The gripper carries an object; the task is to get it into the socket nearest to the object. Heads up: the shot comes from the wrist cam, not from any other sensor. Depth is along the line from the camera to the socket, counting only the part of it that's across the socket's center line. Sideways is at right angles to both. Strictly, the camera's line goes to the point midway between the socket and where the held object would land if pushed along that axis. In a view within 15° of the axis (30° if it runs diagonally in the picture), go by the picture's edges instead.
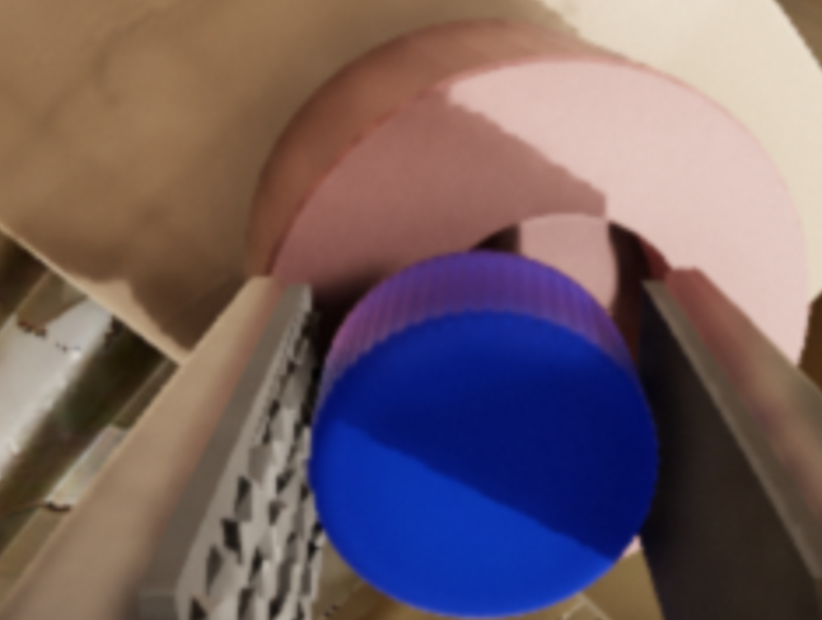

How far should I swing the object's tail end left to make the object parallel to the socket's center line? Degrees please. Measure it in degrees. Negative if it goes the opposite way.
-9.0
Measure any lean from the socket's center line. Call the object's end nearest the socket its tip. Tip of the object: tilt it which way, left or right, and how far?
9.0° to the left
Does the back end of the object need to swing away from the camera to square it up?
Yes
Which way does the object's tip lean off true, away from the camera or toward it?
Away
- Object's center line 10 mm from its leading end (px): [481, 447]
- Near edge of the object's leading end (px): [401, 268]
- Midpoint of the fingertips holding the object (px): [478, 397]
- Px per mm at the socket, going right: 9.2
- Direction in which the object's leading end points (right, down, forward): [0.03, -0.47, 0.88]
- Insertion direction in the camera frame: [-0.18, -0.50, 0.84]
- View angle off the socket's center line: 32.1 deg
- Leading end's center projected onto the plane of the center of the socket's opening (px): [464, 370]
